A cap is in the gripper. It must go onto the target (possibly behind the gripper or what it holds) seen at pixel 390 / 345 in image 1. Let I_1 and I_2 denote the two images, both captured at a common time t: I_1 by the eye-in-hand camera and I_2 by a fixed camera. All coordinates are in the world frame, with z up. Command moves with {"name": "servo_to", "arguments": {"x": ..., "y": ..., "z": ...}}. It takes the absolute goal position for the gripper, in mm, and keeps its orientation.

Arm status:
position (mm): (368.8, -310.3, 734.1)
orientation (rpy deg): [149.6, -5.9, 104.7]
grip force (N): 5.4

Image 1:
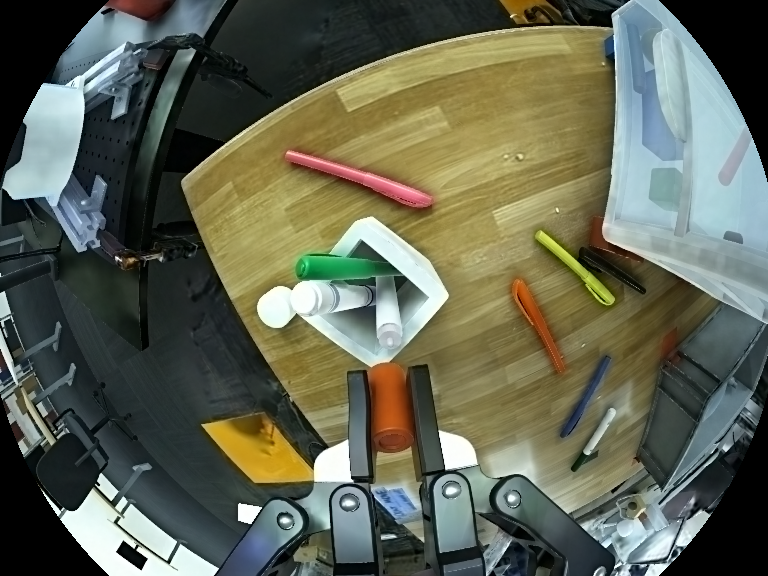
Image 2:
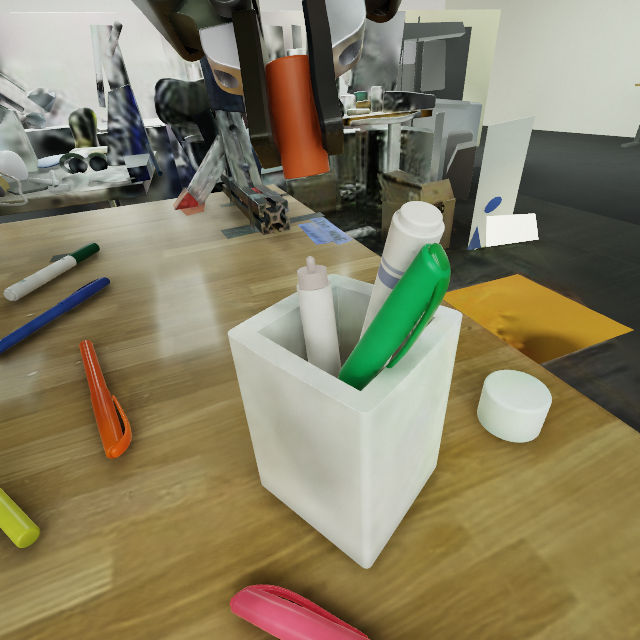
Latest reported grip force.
5.4 N
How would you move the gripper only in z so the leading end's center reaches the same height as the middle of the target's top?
{"name": "servo_to", "arguments": {"x": 368.8, "y": -310.3, "z": 703.0}}
